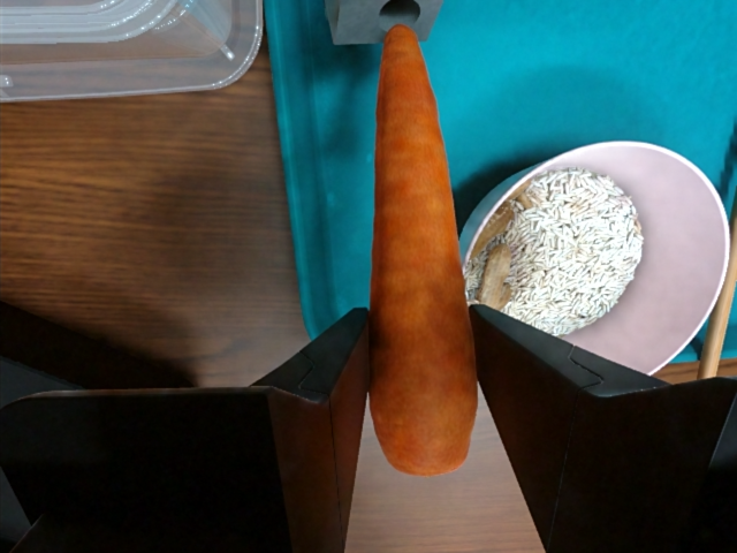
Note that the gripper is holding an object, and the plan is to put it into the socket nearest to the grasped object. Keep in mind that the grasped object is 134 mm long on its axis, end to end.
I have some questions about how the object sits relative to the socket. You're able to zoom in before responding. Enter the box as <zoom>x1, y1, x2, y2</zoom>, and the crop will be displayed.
<zoom>320, 0, 490, 170</zoom>
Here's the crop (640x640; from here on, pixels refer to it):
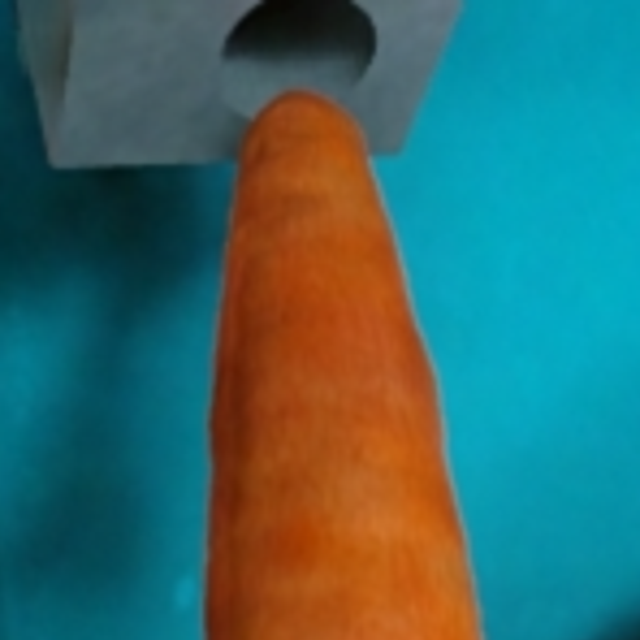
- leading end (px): (297, 103)
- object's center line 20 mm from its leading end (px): (311, 318)
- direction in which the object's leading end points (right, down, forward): [-0.04, -0.99, 0.16]
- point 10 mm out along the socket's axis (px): (322, 162)
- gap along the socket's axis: 2.1 mm
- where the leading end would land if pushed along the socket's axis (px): (292, 81)
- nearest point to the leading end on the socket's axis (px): (301, 79)
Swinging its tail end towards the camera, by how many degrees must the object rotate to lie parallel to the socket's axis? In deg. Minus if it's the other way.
-2
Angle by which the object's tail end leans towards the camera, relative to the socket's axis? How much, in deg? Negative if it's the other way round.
2
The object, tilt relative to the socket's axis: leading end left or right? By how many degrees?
9° right
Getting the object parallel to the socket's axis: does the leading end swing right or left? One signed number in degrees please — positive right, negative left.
-9
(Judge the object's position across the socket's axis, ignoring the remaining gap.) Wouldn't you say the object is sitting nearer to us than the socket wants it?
No
